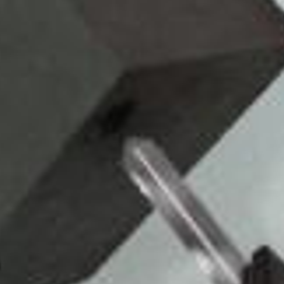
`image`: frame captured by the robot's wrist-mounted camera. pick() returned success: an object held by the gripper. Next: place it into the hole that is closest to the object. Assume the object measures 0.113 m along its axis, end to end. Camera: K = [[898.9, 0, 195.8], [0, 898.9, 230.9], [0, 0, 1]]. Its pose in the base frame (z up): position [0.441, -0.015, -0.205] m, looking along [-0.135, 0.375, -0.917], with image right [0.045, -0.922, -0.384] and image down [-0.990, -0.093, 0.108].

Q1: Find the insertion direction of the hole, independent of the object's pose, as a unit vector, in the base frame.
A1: [0.71, 0.71, 0.00]
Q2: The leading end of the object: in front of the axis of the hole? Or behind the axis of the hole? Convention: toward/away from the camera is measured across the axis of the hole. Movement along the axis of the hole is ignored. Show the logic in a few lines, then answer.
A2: Leading end at (127, 139), hole at (113, 119)
Gap along the axis ≈ 1.9 mm
Pushed straight in, it lands at (121, 132)
Its miss has a component of 15.0 px away from the viewer
Scale that way ≈ 1.55 px/mm
Offset = 15.0 / 1.55 = 9.7 mm
Answer: Behind
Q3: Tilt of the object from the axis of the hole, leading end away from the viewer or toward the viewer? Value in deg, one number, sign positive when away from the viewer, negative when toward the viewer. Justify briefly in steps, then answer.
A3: If it were straight, the object would be seen about 73° from end-on
It's seen about 74° from end-on
Its rear end leans 74 - 73 = 1° away from the viewer, so its leading end points toward the viewer
Answer: -1
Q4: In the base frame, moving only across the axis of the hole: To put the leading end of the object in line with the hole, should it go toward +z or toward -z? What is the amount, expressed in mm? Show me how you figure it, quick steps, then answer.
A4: Move to the right ≈ 0.2 mm, along [0.66, -0.66, -0.36]
Move away from the viewer ≈ -9.7 mm, along [-0.26, 0.26, -0.93]
z: 0.2 × -0.36 + -9.7 × -0.93 = 8.9 mm
Answer: 8.9 mm +z
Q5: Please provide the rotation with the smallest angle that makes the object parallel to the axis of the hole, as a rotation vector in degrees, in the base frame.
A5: [0, 0, 1]
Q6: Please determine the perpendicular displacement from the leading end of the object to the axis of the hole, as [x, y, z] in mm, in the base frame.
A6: [2.6, -2.6, 9.0]
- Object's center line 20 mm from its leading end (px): (185, 214)
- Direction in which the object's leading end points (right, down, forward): [-0.60, -0.78, 0.16]
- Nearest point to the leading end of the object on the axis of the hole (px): (118, 127)
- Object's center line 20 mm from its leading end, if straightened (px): (186, 212)
